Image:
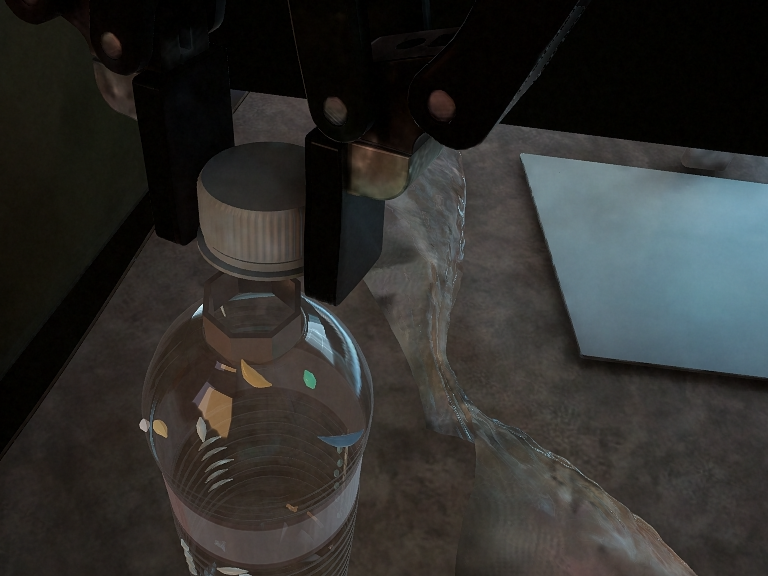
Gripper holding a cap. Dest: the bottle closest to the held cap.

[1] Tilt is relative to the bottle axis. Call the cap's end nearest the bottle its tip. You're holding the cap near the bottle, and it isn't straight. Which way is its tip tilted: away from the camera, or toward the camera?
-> toward
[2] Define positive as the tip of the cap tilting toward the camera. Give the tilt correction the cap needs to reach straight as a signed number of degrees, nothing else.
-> -14.7
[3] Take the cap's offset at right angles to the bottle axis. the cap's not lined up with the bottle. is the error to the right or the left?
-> to the right
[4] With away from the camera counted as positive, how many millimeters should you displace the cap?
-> 2.0 mm
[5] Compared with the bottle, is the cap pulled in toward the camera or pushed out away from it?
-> Pulled in
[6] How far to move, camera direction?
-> 2.0 mm away from the camera.
